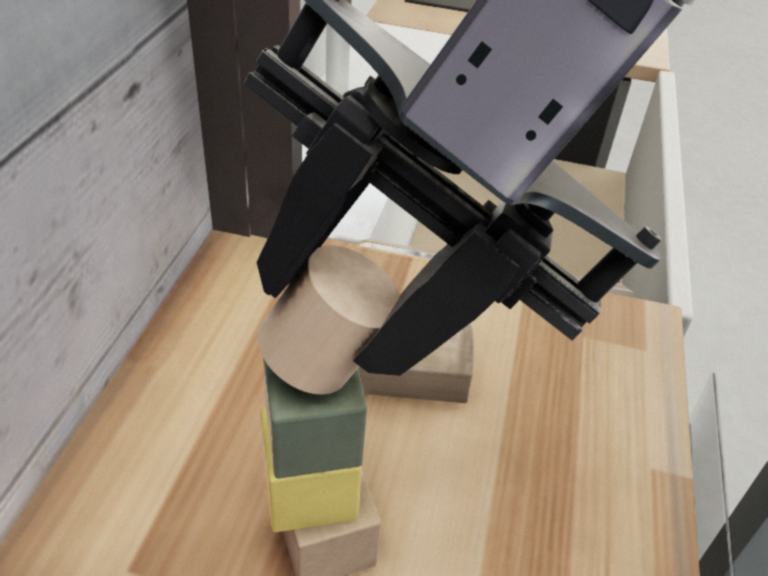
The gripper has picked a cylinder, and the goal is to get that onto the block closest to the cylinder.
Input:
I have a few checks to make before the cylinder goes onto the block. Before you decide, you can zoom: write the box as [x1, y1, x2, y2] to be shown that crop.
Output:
[160, 210, 400, 450]
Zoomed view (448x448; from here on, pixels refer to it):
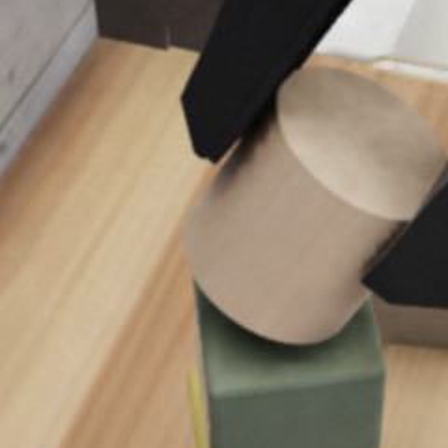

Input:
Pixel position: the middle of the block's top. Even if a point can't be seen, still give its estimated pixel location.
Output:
(286, 308)

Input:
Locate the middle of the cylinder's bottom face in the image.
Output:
(269, 265)

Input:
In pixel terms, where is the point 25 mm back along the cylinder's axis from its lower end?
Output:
(354, 156)

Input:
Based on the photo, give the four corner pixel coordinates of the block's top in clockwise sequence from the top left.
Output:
(190, 251), (356, 234), (389, 370), (207, 392)

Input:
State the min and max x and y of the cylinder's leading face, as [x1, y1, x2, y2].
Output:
[181, 192, 351, 344]

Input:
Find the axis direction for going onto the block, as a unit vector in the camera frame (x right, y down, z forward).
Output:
[-0.06, 0.75, 0.66]

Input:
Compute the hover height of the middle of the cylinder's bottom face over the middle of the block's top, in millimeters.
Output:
8.0 mm

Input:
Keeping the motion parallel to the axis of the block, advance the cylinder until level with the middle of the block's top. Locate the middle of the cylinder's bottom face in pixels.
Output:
(269, 301)

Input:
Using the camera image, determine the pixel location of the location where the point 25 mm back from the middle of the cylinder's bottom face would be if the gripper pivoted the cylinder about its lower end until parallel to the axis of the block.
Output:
(267, 139)

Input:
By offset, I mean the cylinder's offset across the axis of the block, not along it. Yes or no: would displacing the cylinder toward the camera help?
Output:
Yes

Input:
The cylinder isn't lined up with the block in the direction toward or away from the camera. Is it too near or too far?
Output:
Too far

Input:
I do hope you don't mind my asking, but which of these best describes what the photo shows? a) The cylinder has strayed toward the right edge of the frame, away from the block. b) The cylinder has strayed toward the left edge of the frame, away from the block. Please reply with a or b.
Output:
b

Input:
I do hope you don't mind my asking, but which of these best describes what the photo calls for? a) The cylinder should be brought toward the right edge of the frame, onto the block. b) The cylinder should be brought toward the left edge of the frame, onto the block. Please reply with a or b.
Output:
a

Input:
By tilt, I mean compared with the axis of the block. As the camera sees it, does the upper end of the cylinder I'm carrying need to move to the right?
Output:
No
